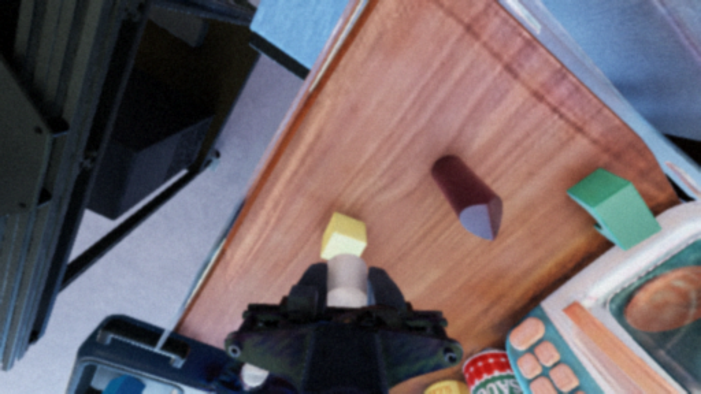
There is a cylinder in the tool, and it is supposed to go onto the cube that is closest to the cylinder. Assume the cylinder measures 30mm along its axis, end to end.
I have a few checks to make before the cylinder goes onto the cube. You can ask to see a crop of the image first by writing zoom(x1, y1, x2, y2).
zoom(270, 160, 430, 320)
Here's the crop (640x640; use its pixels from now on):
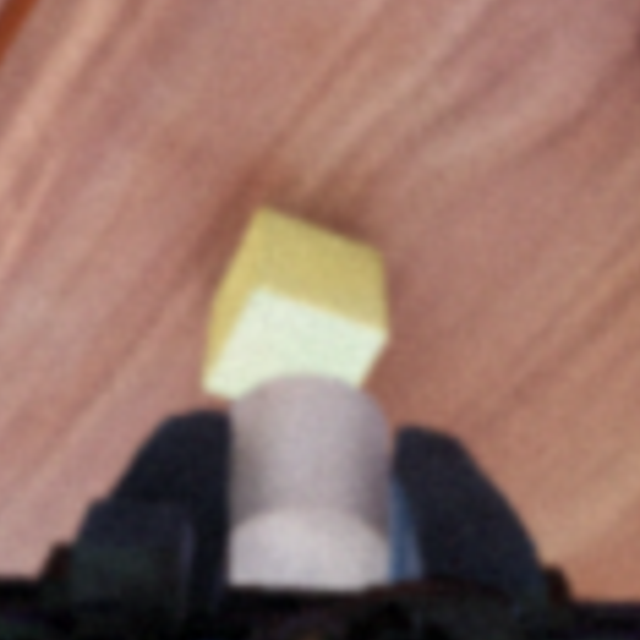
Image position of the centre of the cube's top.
(294, 362)
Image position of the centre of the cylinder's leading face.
(305, 436)
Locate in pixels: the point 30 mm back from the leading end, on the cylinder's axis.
(302, 577)
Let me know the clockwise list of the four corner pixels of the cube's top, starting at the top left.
(253, 282), (392, 332), (332, 436), (198, 391)
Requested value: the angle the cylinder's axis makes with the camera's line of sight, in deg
43 degrees
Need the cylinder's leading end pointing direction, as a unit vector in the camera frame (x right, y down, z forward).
[0.00, -0.49, 0.87]
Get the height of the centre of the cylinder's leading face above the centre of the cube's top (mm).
32 mm
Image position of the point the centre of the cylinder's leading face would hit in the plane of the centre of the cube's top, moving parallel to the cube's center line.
(306, 325)
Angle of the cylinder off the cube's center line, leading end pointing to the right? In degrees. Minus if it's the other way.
0
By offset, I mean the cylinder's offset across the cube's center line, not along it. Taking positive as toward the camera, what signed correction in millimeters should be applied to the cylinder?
-9 mm
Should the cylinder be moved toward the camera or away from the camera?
away from the camera
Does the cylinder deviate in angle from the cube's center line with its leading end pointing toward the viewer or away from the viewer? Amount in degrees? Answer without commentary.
toward, 1 degree
